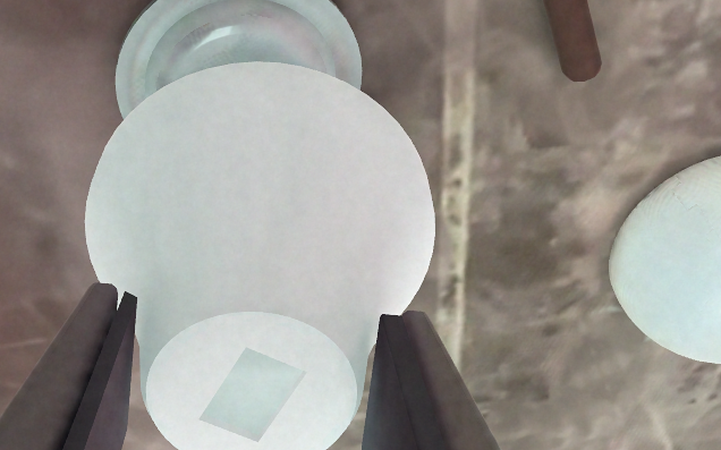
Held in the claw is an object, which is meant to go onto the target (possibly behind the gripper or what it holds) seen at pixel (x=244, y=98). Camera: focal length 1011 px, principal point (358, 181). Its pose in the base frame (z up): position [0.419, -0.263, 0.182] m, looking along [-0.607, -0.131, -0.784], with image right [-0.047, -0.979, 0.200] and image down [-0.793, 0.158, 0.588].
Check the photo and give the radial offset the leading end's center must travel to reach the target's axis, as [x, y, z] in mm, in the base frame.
[0.6, -0.9, 0.0]
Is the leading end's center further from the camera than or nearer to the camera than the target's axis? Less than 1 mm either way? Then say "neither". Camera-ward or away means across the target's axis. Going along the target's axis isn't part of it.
neither
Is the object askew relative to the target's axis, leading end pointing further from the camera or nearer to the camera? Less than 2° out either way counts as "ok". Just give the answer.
further
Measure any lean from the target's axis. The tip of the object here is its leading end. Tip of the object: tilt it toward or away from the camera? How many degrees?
Toward, 8°
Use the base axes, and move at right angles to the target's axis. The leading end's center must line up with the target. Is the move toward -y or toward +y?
-y
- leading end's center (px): (263, 212)
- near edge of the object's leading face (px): (234, 59)
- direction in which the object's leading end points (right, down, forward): [-0.05, -0.50, 0.87]
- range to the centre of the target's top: 20.6 cm
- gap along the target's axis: 36.6 mm
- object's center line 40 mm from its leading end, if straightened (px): (299, 383)
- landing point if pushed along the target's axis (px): (240, 101)
